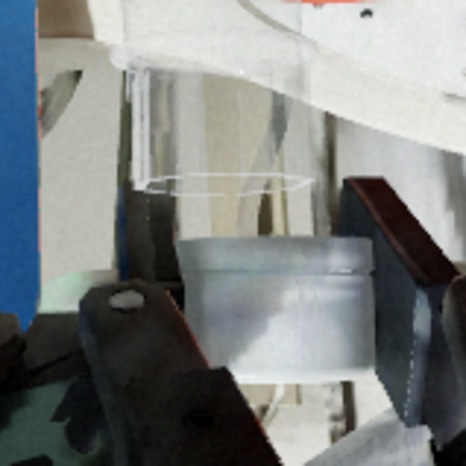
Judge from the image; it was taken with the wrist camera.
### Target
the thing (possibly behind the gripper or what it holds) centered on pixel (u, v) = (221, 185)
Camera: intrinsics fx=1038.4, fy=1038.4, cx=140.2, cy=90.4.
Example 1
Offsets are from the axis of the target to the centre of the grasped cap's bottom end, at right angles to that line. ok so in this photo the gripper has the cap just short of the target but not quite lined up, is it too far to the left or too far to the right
too far to the right
